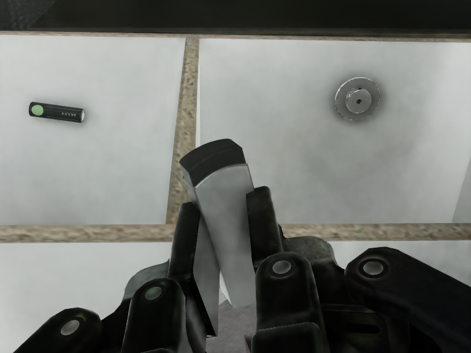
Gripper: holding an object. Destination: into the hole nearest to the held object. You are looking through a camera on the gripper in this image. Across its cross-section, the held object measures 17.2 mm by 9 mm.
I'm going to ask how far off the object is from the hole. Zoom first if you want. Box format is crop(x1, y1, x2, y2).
crop(170, 73, 450, 353)
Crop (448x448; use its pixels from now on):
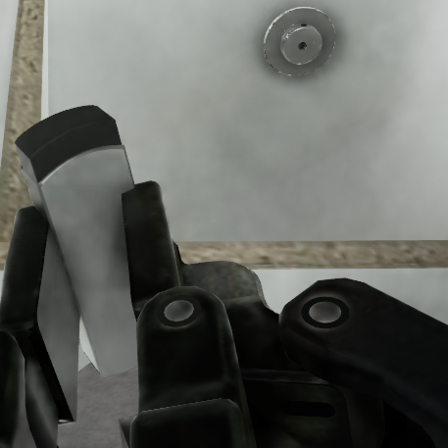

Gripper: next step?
Turn the object 20 degrees clockwise, as seen from its rear end. Shift the object 1.6 mm right and 2.0 mm away from the camera. Then guide it straight in.

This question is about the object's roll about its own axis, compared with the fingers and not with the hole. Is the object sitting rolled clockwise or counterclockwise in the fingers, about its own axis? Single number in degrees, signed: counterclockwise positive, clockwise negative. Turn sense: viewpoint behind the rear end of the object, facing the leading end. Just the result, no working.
24
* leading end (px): (131, 353)
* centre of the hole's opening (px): (163, 427)
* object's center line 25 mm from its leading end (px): (103, 258)
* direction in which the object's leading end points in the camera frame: [0.24, 0.84, 0.50]
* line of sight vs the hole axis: 42 degrees
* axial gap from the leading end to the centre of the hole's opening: 25.7 mm
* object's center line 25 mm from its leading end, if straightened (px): (101, 260)
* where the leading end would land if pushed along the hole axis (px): (158, 435)
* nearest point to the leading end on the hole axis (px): (137, 344)
